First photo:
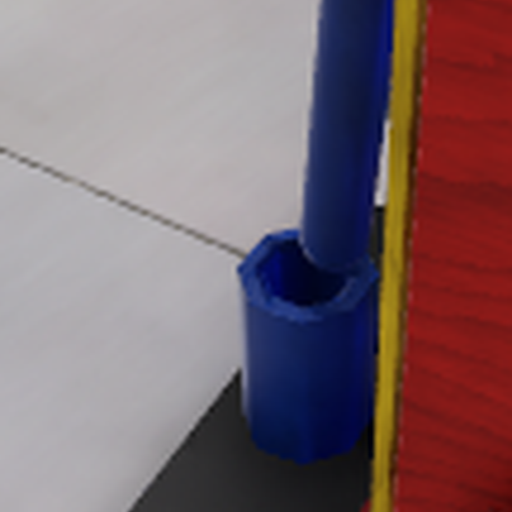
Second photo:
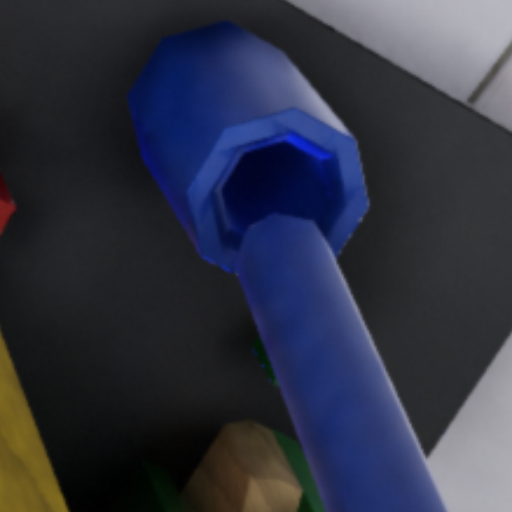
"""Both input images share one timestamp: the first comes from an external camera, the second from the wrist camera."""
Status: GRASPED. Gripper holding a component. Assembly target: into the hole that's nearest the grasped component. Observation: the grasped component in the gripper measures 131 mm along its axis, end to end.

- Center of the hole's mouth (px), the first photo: [308, 270]
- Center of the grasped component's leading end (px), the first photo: [333, 253]
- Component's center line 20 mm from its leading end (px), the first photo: [346, 143]
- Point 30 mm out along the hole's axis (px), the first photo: [307, 93]
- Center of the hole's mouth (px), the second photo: [278, 199]
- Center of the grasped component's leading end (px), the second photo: [277, 244]
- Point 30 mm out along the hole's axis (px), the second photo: [360, 316]
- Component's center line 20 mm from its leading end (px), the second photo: [315, 337]
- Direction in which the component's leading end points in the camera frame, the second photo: [-0.19, -0.49, 0.85]
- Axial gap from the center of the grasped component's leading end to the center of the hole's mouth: 3.9 mm
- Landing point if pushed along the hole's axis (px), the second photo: [267, 230]
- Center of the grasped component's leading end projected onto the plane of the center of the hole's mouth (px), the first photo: [333, 274]
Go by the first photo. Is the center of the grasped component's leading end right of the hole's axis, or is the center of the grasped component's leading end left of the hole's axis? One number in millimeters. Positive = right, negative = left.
3.3
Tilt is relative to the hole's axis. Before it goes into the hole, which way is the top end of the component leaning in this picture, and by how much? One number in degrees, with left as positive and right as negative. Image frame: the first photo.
-4°
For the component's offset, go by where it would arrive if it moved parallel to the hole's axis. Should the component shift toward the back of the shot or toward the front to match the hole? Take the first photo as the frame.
Toward the back
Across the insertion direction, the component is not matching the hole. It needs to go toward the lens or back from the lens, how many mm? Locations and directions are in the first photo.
Back from the lens, 0.9 mm.
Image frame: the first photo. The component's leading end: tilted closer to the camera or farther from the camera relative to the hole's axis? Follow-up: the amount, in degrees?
4° farther
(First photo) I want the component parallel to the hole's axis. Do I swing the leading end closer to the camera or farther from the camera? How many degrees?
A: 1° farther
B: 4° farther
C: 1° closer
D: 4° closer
D
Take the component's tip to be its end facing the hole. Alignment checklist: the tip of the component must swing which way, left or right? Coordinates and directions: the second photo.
left
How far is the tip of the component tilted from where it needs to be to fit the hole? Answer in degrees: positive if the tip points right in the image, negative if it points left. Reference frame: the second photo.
+4°
